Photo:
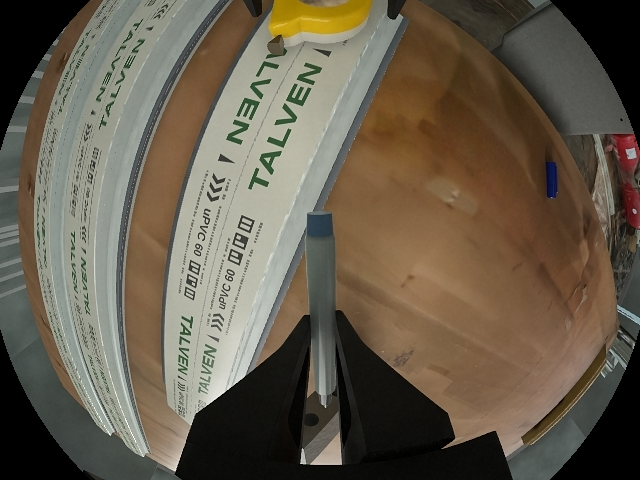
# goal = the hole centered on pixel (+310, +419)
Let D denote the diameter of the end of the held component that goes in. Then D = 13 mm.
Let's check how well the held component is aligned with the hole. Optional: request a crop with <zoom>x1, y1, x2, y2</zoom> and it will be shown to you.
<zoom>270, 350, 400, 480</zoom>
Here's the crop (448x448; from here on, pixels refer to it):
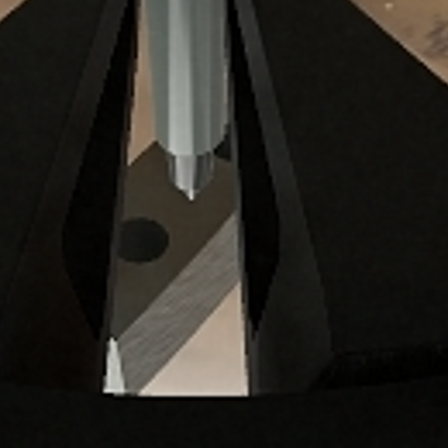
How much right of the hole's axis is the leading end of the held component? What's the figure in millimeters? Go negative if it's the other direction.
12.0
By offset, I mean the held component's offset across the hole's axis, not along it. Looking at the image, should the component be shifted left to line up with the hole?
Yes
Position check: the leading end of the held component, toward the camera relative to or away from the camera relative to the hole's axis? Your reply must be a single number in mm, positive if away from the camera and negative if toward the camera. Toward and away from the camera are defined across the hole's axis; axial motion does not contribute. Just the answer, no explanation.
-14.5
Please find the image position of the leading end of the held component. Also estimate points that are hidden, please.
[191, 196]
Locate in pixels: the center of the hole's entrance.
[139, 240]
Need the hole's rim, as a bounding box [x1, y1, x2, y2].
[110, 217, 169, 263]
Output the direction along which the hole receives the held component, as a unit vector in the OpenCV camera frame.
[0.01, 0.97, 0.26]
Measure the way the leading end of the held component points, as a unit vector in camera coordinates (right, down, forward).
[0.03, 0.97, 0.26]
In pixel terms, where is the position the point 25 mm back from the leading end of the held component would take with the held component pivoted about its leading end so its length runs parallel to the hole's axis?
[192, 126]
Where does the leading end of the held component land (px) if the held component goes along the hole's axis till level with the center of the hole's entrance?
[190, 285]
